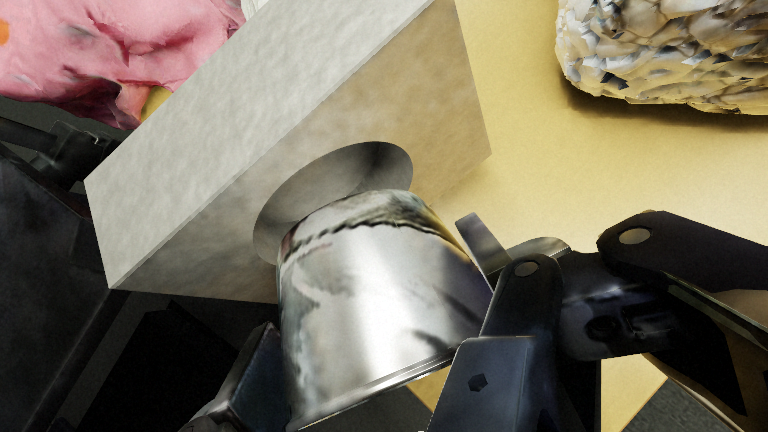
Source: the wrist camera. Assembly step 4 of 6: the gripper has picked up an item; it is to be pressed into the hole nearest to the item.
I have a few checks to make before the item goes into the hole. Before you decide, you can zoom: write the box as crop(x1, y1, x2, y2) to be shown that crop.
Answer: crop(110, 40, 500, 430)
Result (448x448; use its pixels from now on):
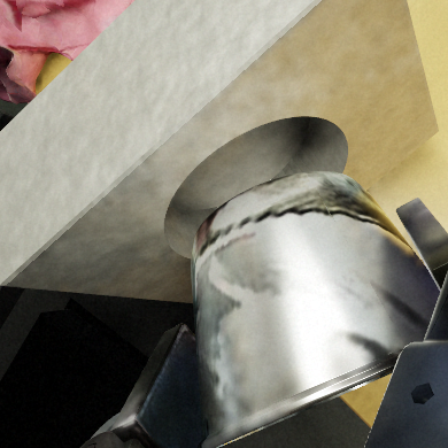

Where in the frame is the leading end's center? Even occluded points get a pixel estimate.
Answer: [279, 219]

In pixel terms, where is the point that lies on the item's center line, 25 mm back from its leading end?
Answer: [305, 288]

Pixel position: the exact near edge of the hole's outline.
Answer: [228, 141]

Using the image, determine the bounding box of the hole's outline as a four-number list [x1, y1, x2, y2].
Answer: [163, 116, 347, 260]

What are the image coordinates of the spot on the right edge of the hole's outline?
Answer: [347, 143]

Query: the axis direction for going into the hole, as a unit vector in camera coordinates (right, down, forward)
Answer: [-0.53, -0.72, 0.44]

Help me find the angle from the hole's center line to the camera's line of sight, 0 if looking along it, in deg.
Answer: 59

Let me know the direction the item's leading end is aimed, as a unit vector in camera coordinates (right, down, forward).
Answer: [-0.36, -0.83, 0.42]

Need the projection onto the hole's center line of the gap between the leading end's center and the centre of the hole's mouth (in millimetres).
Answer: 10.4

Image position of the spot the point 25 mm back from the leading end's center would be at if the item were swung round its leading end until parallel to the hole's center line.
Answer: [319, 280]

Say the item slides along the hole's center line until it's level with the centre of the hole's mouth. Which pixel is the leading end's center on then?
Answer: [264, 196]

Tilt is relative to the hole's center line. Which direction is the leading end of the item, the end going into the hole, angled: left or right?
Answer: right

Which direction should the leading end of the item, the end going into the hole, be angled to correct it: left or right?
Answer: left

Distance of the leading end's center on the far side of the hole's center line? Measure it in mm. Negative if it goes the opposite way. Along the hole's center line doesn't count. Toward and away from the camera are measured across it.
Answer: -0.2

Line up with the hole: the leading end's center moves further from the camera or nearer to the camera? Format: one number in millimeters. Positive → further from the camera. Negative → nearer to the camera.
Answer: 0.2

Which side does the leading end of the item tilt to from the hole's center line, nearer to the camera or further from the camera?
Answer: Nearer

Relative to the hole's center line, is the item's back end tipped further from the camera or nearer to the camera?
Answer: Further

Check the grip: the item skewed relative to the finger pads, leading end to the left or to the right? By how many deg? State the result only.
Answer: 1° right
